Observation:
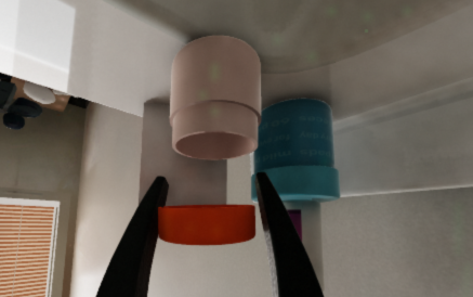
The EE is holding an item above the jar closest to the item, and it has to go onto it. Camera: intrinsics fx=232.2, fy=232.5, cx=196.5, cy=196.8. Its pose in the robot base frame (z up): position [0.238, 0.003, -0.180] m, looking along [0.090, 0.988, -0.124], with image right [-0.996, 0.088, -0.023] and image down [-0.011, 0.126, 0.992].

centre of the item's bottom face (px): (206, 205)
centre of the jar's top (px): (214, 147)
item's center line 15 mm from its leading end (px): (206, 231)
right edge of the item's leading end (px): (254, 205)
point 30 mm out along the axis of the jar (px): (213, 197)
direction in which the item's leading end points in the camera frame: [-0.02, -1.00, 0.00]
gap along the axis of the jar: 35 mm
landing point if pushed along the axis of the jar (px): (207, 147)

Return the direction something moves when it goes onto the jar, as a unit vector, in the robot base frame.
[0.00, 0.00, -1.00]

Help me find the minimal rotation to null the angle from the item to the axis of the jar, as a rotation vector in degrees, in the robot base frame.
[7, 2, 0]

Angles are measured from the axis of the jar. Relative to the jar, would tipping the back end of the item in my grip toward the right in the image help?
No

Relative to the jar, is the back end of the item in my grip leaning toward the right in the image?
Yes

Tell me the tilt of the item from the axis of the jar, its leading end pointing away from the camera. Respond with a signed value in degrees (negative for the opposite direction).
-7

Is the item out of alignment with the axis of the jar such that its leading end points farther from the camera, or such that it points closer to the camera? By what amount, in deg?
closer, 7 degrees

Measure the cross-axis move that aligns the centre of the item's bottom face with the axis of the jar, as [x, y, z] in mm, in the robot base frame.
[-4.3, 0.5, 0.0]

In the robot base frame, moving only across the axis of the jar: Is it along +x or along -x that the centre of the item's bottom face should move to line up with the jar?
-x
